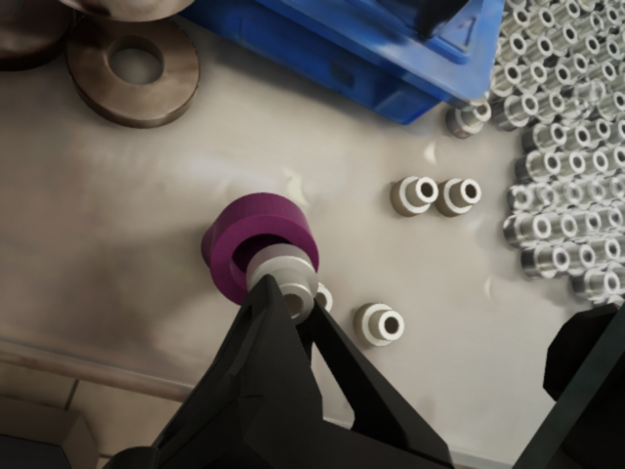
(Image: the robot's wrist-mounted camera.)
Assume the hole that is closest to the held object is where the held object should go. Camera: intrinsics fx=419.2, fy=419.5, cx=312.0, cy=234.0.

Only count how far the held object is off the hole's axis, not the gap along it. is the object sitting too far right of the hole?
yes

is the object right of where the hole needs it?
yes

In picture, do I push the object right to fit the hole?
No

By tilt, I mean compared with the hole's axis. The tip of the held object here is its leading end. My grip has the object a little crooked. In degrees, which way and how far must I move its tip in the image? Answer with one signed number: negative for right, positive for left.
-3°

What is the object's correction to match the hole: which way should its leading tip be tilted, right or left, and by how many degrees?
Right, 3 degrees

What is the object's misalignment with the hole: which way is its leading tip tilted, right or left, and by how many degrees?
Left, 3 degrees
